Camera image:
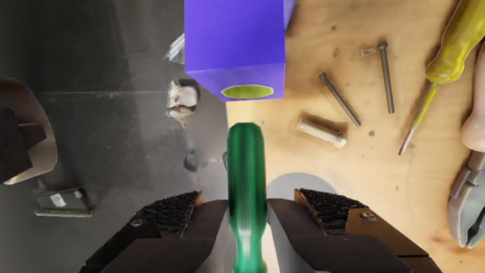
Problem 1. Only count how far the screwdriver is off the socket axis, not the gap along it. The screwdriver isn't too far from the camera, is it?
Yes, it is.
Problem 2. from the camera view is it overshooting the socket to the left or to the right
to the left
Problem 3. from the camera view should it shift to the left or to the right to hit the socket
to the right
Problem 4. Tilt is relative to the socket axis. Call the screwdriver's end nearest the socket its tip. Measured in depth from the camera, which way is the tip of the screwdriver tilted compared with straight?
Toward the camera
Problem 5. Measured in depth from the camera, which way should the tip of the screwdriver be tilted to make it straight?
Away from the camera
